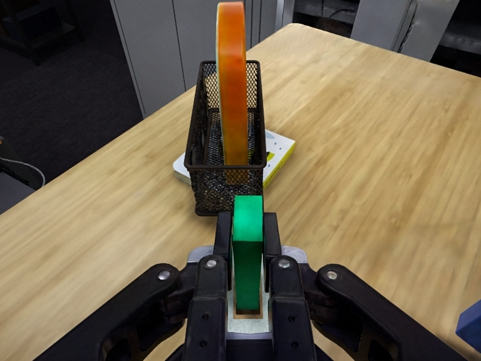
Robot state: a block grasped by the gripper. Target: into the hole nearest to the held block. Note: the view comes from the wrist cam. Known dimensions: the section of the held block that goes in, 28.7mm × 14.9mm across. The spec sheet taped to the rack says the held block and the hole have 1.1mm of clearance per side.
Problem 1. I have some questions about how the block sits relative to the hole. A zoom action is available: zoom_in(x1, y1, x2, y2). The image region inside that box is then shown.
zoom_in(160, 201, 320, 361)
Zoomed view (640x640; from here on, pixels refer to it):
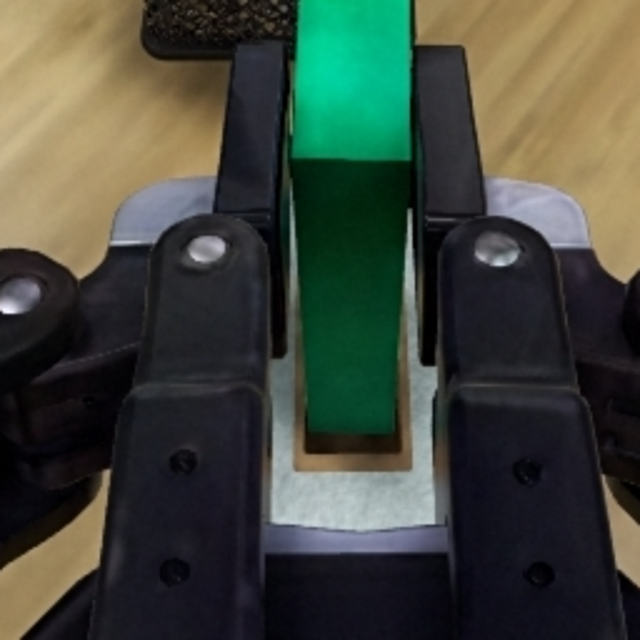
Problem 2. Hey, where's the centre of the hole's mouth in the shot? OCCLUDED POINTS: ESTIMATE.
(351, 364)
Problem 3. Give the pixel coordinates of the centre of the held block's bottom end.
(352, 353)
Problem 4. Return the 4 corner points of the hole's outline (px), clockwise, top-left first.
(304, 283), (396, 283), (402, 453), (303, 454)
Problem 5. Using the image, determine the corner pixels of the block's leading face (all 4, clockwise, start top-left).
(314, 278), (393, 280), (393, 435), (307, 433)
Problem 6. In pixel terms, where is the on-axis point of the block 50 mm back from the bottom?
(353, 214)
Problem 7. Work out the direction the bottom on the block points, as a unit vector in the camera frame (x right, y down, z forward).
[0.01, 0.67, 0.74]
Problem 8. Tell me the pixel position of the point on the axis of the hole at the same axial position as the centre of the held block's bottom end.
(351, 362)
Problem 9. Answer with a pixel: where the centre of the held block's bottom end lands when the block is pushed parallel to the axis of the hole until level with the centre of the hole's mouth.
(352, 355)
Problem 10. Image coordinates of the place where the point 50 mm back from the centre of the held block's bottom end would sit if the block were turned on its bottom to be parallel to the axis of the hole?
(353, 221)
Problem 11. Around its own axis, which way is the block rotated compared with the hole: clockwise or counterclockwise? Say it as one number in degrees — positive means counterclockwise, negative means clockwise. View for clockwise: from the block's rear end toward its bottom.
-2
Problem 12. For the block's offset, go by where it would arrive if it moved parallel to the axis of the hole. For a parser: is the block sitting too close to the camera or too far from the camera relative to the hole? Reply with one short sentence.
It is too far from the camera.
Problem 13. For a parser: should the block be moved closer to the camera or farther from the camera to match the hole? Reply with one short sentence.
It should be moved closer to the camera.
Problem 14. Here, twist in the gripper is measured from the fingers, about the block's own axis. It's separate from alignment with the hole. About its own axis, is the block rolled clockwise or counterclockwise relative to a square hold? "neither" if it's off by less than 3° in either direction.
neither
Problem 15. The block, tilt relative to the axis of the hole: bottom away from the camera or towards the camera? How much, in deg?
towards, 1°
